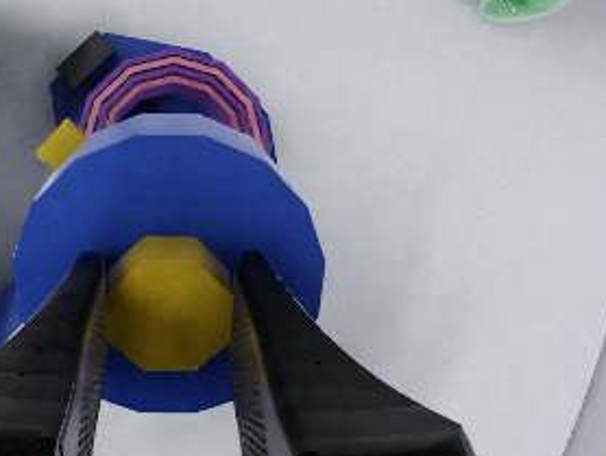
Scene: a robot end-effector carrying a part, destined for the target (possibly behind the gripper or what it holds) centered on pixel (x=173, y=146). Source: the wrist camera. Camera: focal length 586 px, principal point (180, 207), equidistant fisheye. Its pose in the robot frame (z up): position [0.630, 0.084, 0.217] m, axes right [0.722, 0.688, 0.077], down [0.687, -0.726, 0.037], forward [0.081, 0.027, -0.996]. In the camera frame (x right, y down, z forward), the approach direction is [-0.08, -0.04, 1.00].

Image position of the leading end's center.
(168, 245)

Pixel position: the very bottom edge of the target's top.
(173, 246)

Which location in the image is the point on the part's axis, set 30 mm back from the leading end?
(169, 297)

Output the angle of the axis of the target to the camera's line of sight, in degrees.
5°

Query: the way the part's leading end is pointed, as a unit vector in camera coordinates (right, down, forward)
[-0.02, -0.32, 0.95]

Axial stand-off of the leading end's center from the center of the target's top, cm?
Unclear from nearly end-on: about 2.00 to 4.00 cm. A look from the side would help.

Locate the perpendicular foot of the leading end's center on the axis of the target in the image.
(180, 139)

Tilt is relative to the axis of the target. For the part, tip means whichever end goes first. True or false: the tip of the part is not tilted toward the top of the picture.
False

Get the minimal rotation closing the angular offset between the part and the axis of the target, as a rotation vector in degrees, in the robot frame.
[-14, -9, 0]

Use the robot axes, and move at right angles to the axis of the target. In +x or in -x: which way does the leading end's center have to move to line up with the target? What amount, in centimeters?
-x, 1.72 cm

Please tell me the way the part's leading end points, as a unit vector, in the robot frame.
[-0.16, 0.24, -0.96]

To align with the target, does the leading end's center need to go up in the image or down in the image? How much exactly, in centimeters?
Up, 2.82 cm

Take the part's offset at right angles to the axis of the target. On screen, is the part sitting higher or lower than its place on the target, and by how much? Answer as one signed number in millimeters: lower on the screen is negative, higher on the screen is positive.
-28.2 mm
